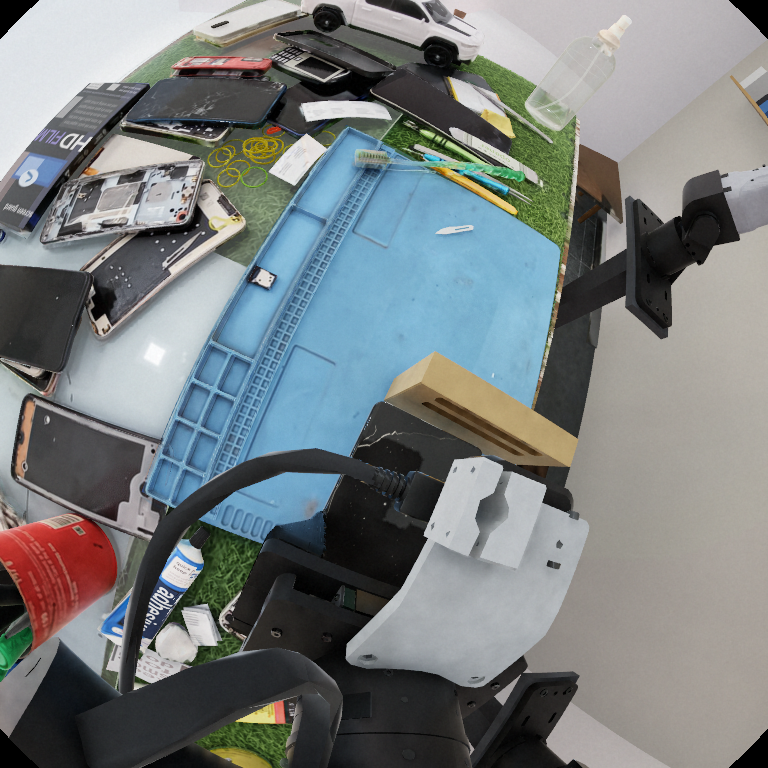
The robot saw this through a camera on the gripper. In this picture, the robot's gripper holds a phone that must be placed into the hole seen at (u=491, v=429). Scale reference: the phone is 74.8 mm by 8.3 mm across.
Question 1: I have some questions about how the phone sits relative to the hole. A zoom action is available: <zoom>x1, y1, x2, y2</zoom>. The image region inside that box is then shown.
<zoom>280, 300, 640, 660</zoom>
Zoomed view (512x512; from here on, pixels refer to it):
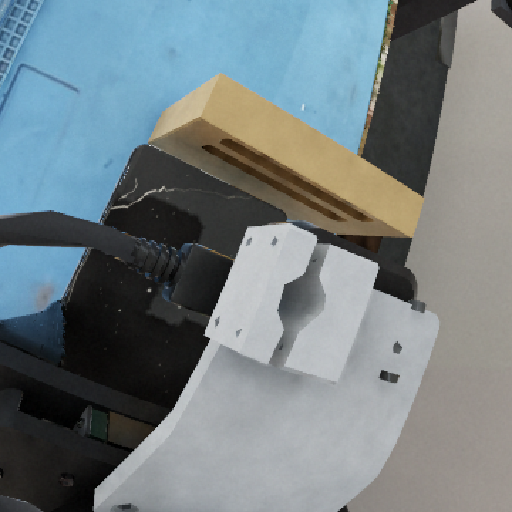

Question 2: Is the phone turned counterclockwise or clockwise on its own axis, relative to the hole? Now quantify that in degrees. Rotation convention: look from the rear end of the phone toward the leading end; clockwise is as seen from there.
counterclockwise, 1.6°

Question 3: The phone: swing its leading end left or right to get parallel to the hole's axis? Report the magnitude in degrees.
left, 0.5°

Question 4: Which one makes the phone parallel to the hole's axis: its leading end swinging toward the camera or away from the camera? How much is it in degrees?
away, 4.4°

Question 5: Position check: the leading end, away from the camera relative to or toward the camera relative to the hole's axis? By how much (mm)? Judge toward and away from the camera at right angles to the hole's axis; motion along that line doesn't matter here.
away, 6.6 mm

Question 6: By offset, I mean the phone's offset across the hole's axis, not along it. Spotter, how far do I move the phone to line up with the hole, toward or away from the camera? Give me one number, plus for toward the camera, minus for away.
+6.6 mm

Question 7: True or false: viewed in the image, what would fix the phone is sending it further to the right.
True

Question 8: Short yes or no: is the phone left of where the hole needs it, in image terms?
Yes

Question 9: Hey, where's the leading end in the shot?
[217, 178]

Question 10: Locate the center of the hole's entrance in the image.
[301, 183]

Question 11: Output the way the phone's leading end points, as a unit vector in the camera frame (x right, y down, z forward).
[0.43, -0.89, 0.18]

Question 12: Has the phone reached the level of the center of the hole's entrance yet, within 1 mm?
no

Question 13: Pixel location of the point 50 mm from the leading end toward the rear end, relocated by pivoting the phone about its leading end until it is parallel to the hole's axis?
[167, 286]

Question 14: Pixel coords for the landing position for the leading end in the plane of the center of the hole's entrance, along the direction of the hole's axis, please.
[226, 157]
